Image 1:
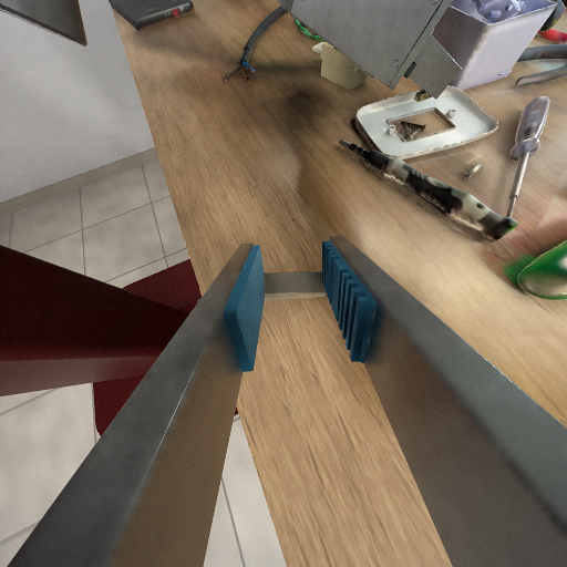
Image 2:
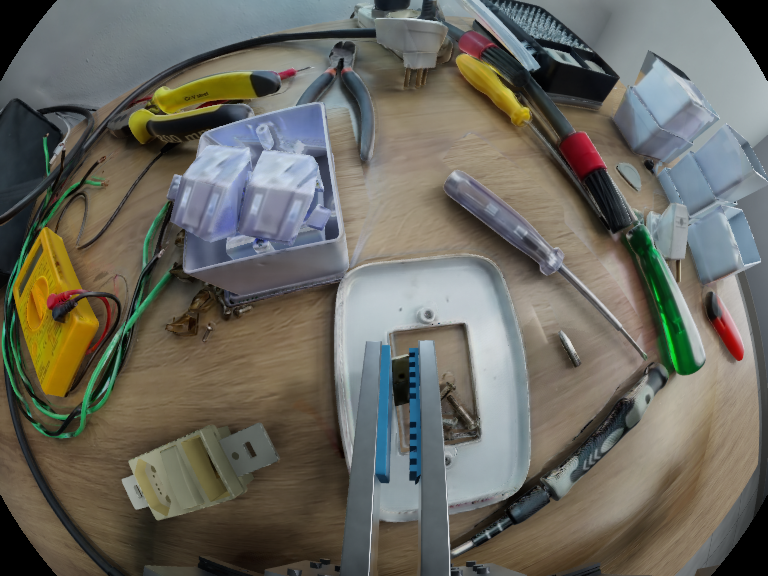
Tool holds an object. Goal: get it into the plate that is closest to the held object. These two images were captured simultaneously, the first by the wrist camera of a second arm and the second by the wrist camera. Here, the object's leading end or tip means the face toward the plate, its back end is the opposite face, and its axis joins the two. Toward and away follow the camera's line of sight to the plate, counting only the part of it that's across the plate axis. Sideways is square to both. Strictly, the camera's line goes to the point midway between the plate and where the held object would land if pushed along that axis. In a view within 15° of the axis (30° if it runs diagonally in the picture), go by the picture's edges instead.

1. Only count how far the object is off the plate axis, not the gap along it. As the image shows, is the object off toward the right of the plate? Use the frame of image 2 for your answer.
No
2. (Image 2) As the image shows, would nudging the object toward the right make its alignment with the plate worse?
No
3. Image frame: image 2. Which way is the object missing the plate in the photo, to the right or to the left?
It's missing it to the left.
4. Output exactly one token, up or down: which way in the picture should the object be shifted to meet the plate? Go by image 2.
down
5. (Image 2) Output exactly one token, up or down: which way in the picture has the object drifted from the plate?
up
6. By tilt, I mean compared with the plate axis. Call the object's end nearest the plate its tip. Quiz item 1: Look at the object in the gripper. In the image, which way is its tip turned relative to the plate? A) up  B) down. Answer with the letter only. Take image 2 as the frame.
A
